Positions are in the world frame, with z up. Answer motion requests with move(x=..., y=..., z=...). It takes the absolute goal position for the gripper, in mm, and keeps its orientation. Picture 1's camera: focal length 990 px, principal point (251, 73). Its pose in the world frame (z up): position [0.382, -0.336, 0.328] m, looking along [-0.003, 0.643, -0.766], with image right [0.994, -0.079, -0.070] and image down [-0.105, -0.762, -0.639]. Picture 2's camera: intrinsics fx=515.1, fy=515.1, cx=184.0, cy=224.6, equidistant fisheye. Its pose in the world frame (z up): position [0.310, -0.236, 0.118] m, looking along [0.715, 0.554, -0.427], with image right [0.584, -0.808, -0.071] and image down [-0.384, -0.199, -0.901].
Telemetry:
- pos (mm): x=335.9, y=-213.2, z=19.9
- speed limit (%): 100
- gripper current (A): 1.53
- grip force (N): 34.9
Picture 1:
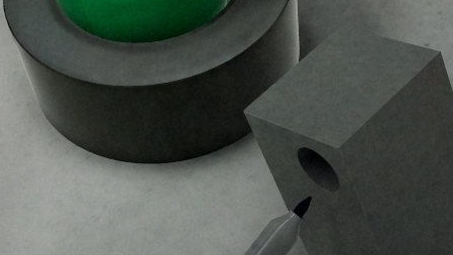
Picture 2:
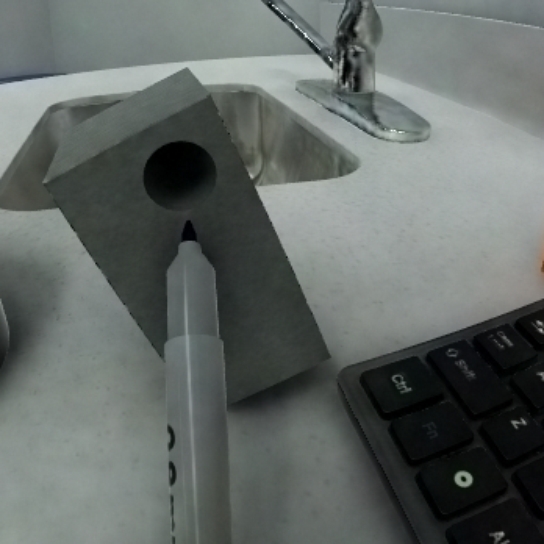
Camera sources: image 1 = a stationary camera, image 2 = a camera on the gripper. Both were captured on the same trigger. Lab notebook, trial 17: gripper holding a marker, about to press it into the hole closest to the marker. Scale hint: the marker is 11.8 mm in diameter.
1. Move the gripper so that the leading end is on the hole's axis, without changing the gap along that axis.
move(x=335.4, y=-212.6, z=28.9)
